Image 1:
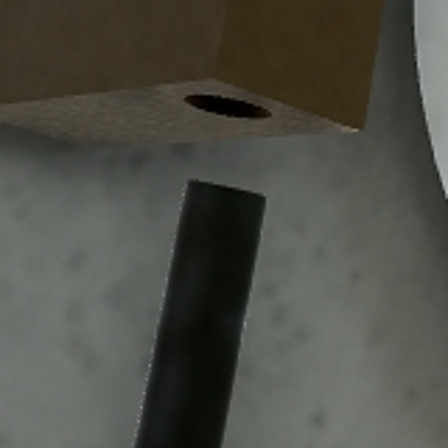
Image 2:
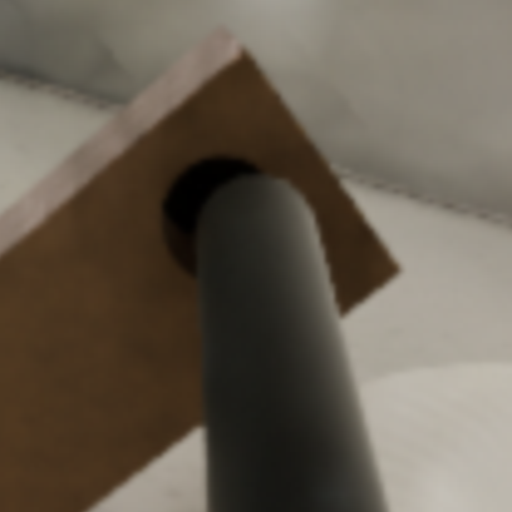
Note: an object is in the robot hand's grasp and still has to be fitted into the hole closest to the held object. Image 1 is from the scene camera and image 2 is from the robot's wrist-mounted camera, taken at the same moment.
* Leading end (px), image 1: (227, 185)
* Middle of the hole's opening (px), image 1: (228, 107)
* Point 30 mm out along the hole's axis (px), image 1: (176, 362)
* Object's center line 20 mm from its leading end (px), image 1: (193, 358)
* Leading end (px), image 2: (255, 234)
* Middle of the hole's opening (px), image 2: (222, 222)
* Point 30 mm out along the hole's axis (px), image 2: (249, 300)
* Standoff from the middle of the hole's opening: 0.0095 m
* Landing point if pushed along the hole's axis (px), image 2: (246, 214)
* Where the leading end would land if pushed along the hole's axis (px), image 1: (243, 108)

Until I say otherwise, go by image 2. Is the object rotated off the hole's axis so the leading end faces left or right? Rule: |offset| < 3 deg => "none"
none

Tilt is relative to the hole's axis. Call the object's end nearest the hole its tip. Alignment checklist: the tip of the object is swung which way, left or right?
right

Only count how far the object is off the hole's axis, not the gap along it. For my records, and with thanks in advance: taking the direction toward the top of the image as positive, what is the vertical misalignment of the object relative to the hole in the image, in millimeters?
+0.7 mm

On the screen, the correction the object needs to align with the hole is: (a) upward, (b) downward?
(b) downward

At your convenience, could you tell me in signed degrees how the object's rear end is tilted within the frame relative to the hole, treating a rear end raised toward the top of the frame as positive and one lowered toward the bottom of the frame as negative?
-7.4°

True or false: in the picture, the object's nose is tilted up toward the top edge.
True
